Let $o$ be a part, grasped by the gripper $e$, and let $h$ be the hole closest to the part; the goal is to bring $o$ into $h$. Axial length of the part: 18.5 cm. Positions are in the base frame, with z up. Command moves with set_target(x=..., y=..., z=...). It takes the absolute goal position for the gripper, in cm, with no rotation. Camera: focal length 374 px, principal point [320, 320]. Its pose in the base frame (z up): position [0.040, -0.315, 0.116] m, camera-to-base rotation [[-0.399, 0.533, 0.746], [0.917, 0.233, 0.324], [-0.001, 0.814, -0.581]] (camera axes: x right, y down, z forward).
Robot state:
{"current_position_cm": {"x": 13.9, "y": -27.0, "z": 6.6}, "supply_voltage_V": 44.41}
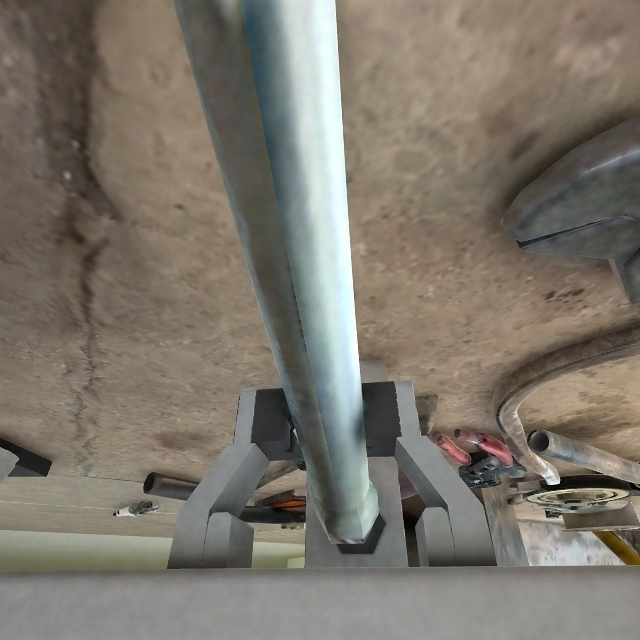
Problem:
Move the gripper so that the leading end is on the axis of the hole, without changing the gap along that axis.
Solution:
set_target(x=13.8, y=-26.8, z=6.5)
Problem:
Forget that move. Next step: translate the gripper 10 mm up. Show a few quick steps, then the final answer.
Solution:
Now at {"x": 13.9, "y": -27.0, "z": 6.6}
Move by {"x": 0.0, "y": 0.0, "z": 1.0}
x: 13.9 + 0.0 = 13.9
y: -27.0 + 0.0 = -27.0
z: 6.6 + 1.0 = 7.6
Final answer: set_target(x=13.9, y=-27.0, z=7.6)
